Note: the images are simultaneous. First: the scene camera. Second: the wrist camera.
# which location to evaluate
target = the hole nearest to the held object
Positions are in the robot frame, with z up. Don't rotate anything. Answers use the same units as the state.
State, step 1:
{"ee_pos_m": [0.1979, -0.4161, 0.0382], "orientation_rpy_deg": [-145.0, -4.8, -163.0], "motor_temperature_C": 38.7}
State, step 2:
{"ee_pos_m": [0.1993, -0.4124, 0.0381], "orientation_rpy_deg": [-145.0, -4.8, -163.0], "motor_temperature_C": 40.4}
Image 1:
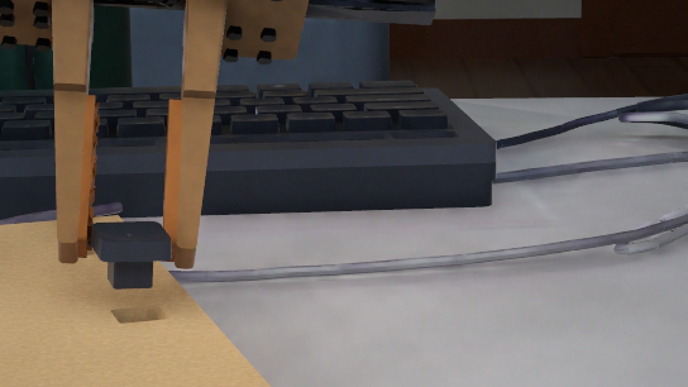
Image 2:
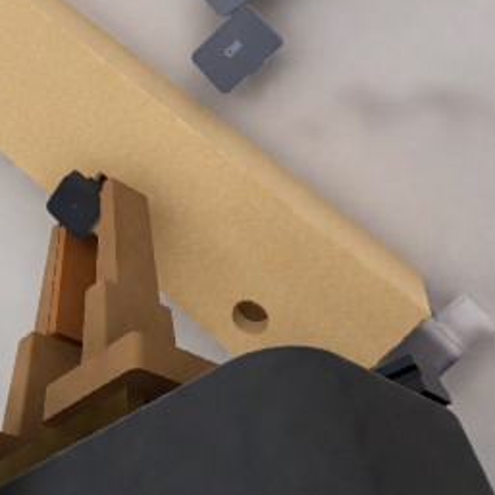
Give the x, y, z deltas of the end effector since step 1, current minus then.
[0.0014, 0.0037, -0.0001]
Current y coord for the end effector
-0.4124 m
